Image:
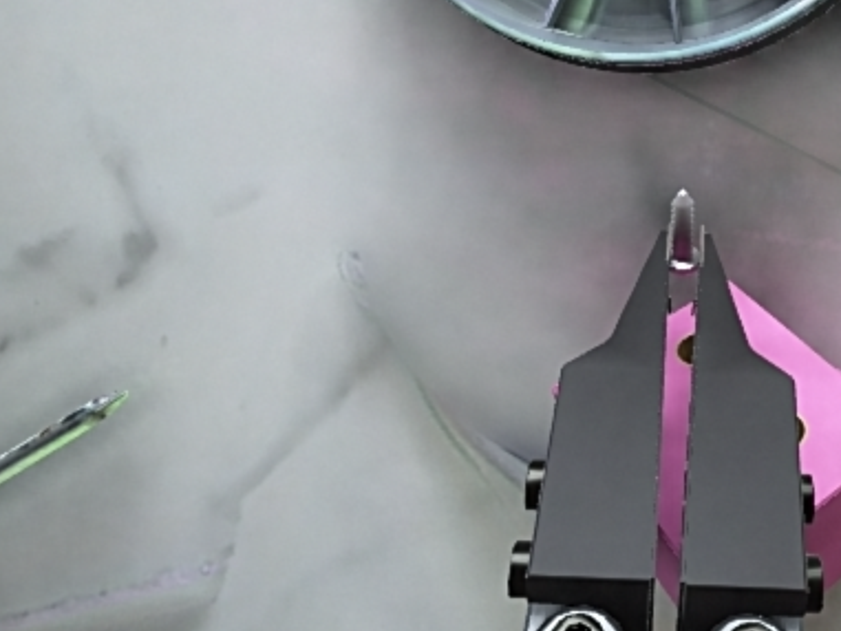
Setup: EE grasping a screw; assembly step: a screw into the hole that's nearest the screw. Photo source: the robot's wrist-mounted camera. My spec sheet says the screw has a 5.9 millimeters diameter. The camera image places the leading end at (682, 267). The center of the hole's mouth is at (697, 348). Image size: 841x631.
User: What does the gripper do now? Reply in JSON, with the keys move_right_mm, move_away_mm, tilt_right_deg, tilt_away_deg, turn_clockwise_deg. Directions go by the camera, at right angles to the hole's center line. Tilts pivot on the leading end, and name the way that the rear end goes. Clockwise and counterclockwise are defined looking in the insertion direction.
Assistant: {"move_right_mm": -0.3, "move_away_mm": -3.4, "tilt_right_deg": -9, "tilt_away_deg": 3, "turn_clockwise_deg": 0}
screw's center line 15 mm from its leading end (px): (682, 192)
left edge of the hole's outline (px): (677, 353)
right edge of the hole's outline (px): (718, 343)
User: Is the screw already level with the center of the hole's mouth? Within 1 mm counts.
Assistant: no
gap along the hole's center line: 14 mm
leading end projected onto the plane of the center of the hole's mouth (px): (696, 333)
